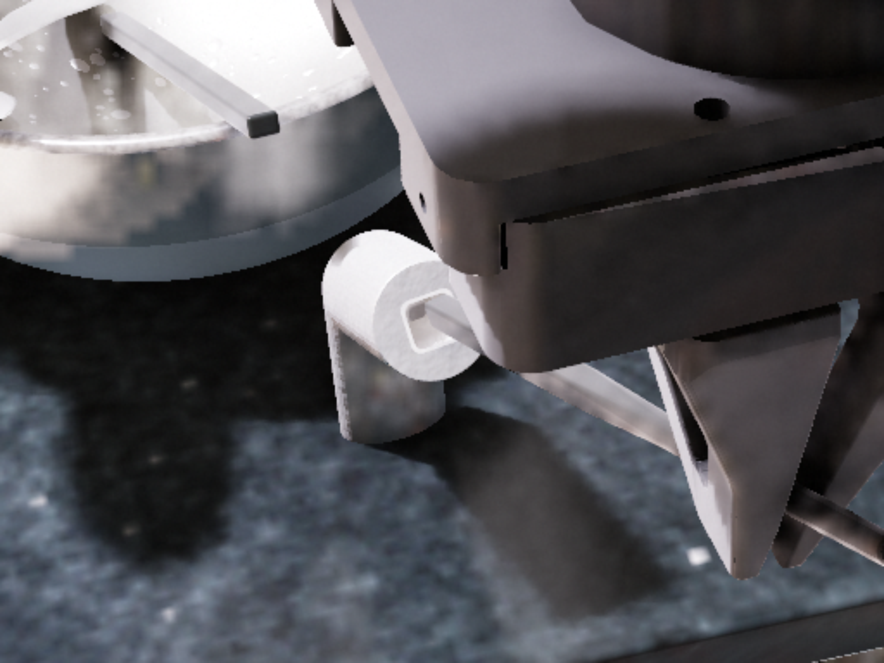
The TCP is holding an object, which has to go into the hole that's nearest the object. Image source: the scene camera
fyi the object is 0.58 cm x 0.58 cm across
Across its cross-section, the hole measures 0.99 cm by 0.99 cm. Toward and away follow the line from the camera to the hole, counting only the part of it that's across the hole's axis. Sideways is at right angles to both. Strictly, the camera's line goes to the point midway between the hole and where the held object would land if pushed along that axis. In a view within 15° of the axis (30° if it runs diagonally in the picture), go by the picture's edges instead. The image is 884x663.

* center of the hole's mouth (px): (432, 321)
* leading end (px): (440, 310)
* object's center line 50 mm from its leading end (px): (501, 343)
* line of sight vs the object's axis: 15 degrees
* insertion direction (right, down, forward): [-0.24, -0.15, 0.96]
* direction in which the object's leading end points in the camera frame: [-0.23, -0.13, 0.97]
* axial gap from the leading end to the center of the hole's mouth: 11.5 mm
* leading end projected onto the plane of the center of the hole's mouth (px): (426, 302)
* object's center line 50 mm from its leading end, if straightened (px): (503, 349)
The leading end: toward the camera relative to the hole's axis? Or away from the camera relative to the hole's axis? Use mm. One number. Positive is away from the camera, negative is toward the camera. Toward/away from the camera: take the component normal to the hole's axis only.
-3.1
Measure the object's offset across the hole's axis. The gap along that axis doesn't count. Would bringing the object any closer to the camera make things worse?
Yes
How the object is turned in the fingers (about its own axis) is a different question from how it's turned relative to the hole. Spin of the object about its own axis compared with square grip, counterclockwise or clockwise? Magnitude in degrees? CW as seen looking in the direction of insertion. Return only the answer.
counterclockwise, 12 degrees
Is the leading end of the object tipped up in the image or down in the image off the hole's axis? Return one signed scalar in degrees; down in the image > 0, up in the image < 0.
1
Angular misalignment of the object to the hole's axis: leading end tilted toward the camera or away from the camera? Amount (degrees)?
away, 1 degree
